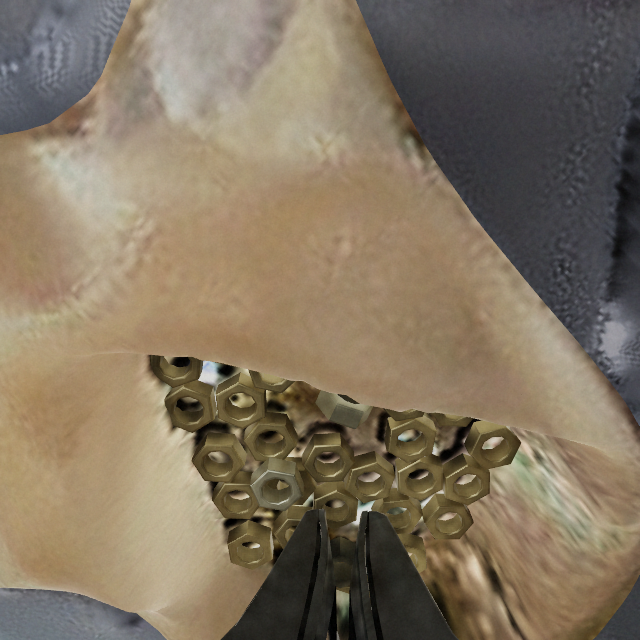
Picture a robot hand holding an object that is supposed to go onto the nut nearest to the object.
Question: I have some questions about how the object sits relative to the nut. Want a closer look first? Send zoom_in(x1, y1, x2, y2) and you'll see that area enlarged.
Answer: zoom_in(270, 450, 400, 580)
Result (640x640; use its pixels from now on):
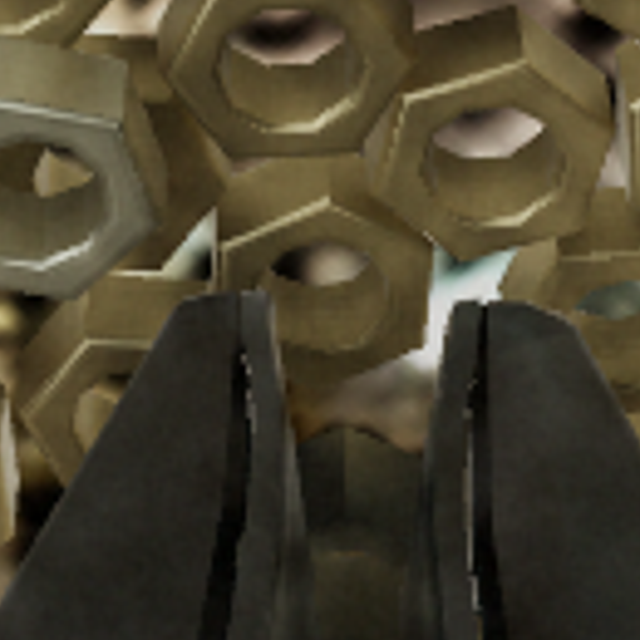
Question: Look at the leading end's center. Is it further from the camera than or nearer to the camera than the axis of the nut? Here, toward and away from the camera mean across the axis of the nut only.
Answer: further
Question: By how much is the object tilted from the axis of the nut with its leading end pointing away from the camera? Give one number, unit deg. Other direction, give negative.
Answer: -7
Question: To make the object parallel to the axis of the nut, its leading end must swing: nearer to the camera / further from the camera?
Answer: further
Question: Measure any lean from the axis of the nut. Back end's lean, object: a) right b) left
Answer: b
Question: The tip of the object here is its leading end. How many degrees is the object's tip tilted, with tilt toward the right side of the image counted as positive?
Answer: 4°
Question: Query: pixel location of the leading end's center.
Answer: [346, 507]
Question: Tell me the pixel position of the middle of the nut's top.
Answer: [323, 301]
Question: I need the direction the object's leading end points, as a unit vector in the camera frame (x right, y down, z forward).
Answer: [0.04, -0.50, 0.86]
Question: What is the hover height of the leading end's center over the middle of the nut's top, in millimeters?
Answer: 5.5 mm
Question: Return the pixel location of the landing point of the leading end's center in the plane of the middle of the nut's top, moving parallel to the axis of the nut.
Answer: [338, 393]
